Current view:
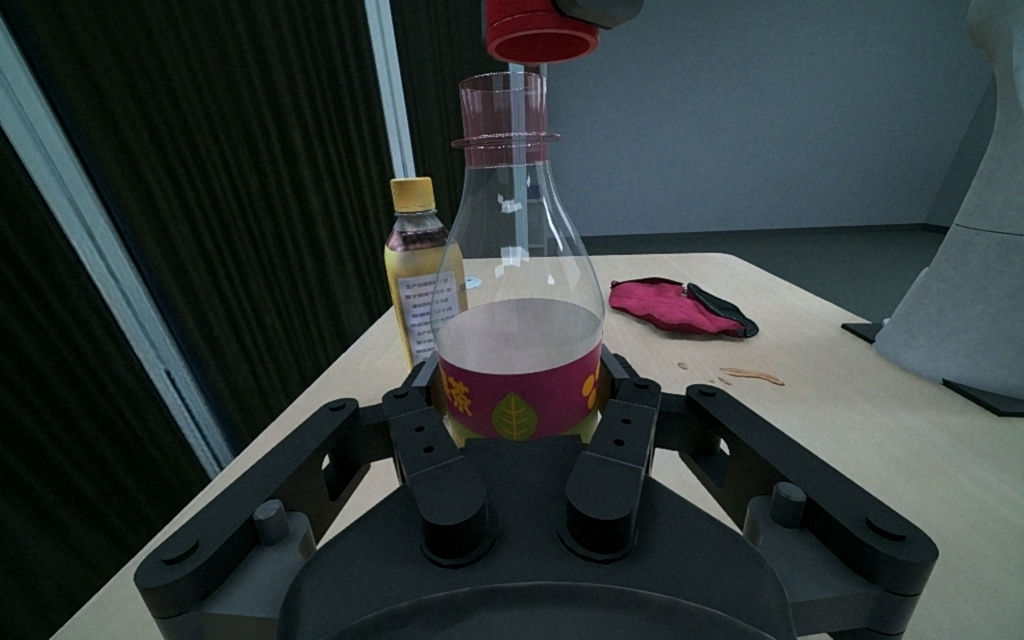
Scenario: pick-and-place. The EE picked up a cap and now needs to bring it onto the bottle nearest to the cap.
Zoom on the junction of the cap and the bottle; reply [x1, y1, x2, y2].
[440, 0, 750, 310]
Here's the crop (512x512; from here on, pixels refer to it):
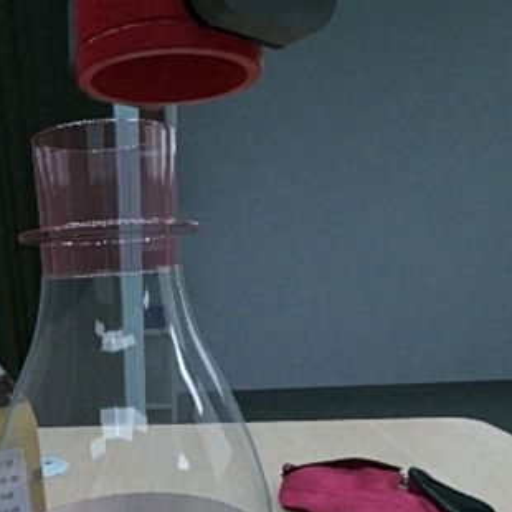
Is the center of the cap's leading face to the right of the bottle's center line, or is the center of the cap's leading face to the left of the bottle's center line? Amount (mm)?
Right, 11.0 mm
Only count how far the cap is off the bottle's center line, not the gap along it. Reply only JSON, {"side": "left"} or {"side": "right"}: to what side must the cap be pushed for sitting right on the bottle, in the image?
{"side": "left"}
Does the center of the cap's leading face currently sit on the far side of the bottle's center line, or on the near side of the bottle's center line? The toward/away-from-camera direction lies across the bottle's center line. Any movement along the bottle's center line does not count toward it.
Near side
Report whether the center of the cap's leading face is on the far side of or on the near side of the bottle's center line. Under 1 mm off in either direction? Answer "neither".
Near side
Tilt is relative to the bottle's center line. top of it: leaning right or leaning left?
right
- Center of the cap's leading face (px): [168, 81]
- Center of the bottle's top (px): [103, 135]
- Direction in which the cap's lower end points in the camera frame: [0.02, 0.91, 0.42]
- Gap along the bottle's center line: 6.2 mm
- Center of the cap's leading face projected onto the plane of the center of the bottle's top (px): [168, 127]
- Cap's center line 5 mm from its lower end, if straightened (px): [168, 41]
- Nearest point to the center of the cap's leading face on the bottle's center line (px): [101, 91]
